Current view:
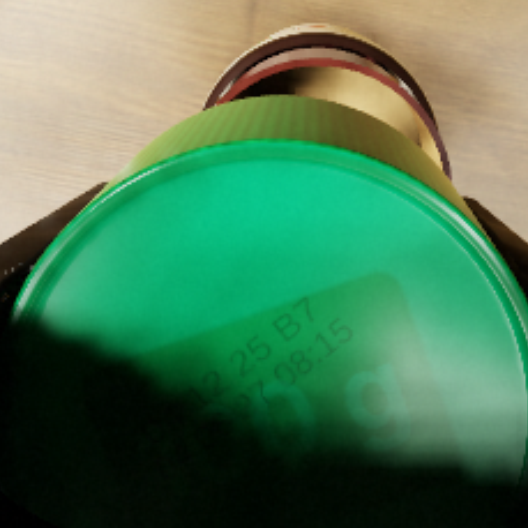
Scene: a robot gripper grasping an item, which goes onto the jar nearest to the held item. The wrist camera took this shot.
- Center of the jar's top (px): (317, 192)
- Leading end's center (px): (282, 297)
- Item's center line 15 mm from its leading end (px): (276, 365)
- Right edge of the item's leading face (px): (486, 307)
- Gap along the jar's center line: 0.0265 m
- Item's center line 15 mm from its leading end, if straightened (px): (275, 364)
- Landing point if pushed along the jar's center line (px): (290, 224)
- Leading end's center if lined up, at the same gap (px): (319, 255)
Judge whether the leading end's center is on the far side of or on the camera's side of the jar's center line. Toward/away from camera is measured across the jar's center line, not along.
Far side
